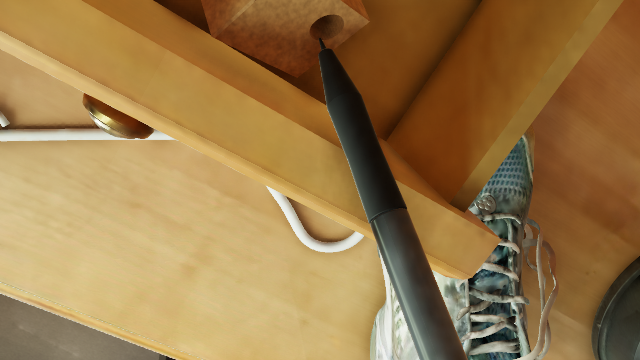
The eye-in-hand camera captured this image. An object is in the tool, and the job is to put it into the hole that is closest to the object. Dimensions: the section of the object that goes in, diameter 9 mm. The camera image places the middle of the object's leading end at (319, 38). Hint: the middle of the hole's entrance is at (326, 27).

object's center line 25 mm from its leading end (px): (351, 118)
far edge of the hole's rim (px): (330, 38)
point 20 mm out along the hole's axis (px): (351, 89)
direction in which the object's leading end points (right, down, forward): [-0.31, -0.87, 0.38]
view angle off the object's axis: 54°

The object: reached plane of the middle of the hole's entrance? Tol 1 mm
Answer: no
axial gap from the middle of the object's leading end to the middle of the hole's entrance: 3.8 mm
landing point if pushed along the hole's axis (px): (315, 26)

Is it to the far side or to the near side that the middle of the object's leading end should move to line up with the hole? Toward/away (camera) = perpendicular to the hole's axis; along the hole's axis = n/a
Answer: far side

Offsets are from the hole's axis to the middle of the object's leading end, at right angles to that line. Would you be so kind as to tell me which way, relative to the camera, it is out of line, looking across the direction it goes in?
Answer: Toward the camera

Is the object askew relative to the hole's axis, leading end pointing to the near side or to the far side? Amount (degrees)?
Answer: 0°
